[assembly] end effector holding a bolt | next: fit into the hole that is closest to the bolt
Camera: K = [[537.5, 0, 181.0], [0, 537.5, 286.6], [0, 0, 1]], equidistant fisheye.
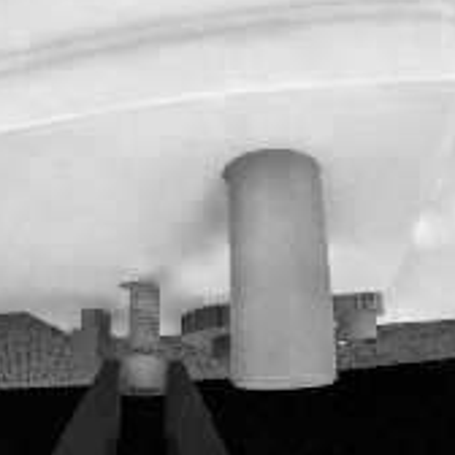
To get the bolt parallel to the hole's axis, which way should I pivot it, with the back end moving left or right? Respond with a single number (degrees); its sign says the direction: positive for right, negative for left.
0
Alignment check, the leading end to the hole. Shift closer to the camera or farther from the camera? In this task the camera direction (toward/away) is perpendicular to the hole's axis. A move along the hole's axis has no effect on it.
Farther
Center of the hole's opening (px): [135, 286]
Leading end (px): [144, 288]
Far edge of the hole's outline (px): [135, 290]
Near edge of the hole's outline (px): [135, 281]
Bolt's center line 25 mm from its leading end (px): [143, 378]
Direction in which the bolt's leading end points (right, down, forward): [-0.01, -0.92, 0.40]
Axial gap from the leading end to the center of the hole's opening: 3.3 mm
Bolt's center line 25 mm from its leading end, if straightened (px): [142, 380]
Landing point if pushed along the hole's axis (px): [145, 277]
